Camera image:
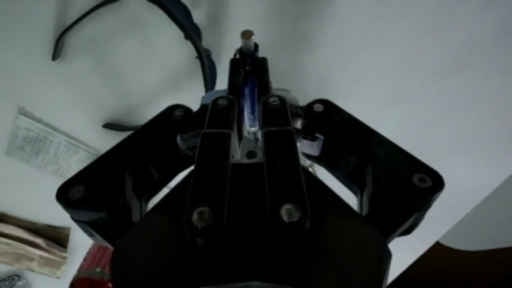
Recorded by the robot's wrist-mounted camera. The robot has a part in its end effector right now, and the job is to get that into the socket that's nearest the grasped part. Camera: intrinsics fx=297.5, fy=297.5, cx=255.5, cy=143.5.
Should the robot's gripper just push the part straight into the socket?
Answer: Not yet. Tilt the part's back end 16 degrees away from the viewer, pivoting on its leading end. Move the part 4.5 mm to the left and 4.3 mm toward the viewer. Then guide it straight in.
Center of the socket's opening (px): (251, 154)
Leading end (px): (255, 148)
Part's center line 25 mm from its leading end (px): (254, 137)
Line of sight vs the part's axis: 22 degrees
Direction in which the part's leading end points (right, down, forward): [0.03, 0.38, 0.92]
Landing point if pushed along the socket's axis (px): (255, 150)
